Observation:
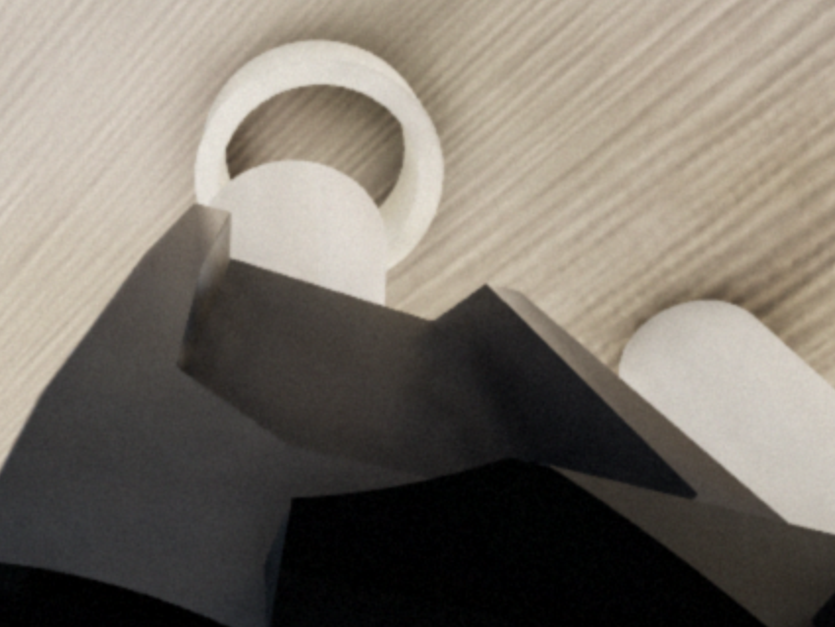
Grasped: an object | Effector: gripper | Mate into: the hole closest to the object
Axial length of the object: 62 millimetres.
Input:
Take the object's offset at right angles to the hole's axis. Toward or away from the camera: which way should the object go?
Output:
Away from the camera

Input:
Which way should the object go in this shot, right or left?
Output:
It should go right.

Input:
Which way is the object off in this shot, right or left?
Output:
It's off to the left.
